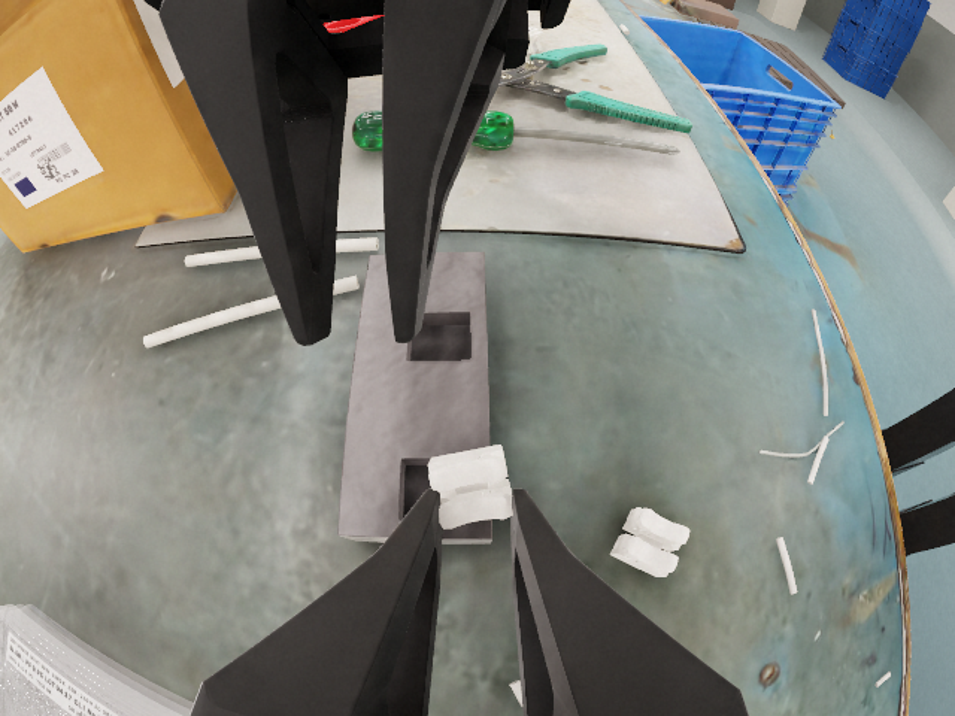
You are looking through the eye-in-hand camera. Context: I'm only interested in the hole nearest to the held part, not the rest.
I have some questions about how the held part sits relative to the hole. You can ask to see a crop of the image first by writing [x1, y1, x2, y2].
[330, 380, 560, 610]
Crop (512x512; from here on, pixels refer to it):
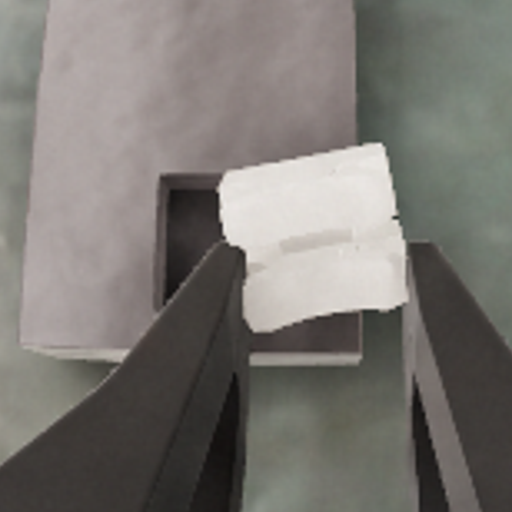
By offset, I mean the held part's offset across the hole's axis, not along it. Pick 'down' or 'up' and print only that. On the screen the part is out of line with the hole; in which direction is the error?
up
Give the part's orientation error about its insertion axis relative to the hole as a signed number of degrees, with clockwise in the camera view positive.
-11°
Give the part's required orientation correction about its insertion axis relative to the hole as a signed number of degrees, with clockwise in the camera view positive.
11°
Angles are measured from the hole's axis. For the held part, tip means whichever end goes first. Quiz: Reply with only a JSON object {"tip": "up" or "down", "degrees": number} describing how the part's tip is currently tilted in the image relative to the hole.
{"tip": "up", "degrees": 27}
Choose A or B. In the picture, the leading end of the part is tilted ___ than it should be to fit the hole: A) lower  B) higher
B
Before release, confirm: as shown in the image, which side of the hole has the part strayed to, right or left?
Right
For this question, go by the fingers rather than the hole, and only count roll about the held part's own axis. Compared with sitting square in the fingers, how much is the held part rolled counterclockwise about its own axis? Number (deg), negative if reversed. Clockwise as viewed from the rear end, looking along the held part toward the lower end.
11
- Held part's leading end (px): (318, 223)
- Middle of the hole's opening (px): (235, 242)
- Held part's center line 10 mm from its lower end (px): (315, 246)
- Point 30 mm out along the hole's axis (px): (207, 186)
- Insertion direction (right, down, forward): [0.00, 0.47, 0.88]
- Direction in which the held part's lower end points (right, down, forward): [0.02, 0.02, 1.00]
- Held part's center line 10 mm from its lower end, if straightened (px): (316, 205)
